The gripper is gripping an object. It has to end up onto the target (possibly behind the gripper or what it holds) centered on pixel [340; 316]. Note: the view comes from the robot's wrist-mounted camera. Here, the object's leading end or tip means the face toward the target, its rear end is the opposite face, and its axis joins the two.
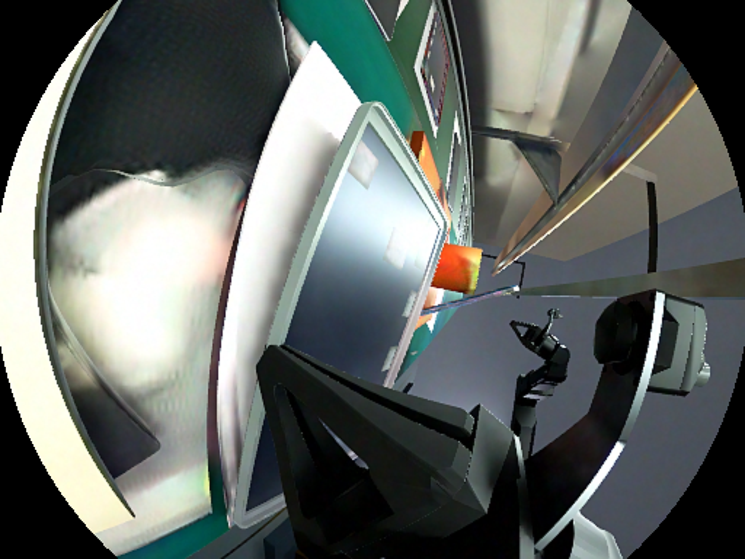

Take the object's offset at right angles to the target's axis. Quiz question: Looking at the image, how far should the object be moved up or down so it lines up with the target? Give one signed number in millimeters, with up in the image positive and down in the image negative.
+21.2 mm
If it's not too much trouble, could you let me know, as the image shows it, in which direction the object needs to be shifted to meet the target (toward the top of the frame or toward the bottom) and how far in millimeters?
Toward the top of the frame, 21.2 mm
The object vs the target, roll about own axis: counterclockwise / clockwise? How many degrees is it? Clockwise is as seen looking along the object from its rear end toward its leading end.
clockwise, 5 deg
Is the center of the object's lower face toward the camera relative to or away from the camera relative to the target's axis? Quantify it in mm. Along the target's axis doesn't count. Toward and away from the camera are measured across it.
Unclear from this view: probably between 10.0 mm toward and 1.0 mm away. I'd look again from closer, or from another side.
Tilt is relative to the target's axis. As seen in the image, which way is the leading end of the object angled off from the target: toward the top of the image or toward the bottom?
top
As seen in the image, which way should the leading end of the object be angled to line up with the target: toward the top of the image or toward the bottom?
bottom
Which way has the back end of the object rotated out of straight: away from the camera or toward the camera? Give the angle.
Toward the camera, 5°
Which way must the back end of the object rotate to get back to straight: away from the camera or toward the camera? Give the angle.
Away from the camera, 5°
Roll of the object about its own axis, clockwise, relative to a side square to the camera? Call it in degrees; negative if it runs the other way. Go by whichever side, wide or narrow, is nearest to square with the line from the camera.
-17
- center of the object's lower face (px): x=356, y=352
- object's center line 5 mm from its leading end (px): x=362, y=355
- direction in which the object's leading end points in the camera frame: [-0.83, -0.29, 0.47]
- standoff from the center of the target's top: 22.4 mm
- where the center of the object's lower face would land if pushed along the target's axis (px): x=328, y=343
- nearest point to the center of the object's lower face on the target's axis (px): x=367, y=324
